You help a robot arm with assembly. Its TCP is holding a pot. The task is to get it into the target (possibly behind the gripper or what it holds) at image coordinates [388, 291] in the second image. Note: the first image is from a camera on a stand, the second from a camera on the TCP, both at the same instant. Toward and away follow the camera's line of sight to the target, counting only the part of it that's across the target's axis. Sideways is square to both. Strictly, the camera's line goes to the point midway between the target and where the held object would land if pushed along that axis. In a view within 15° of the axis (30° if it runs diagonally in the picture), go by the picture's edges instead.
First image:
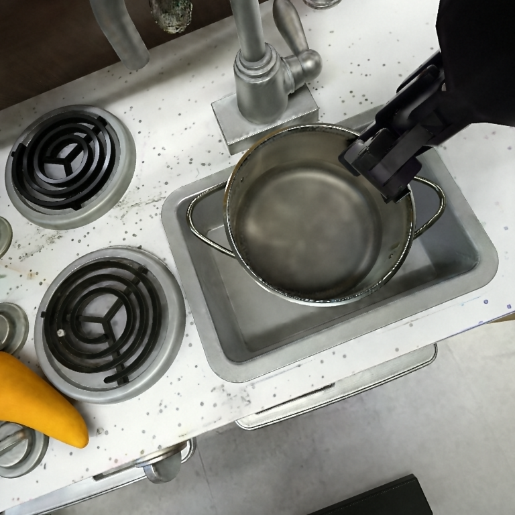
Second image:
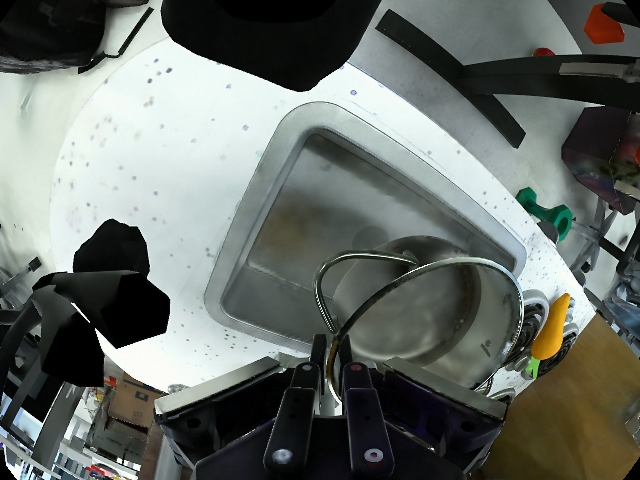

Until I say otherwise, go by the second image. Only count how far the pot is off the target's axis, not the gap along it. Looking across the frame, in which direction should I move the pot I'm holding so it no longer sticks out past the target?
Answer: To the left.

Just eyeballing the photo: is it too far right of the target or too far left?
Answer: It's too far right.

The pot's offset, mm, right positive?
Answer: 7.2 mm

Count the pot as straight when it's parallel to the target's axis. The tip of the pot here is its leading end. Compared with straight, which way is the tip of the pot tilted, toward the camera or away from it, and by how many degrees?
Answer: Away from the camera, 8°

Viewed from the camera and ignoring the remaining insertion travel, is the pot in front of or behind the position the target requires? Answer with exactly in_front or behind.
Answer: behind

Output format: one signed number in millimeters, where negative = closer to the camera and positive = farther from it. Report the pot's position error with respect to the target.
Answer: 9.1

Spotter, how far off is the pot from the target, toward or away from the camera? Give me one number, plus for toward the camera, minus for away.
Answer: -9.1 mm
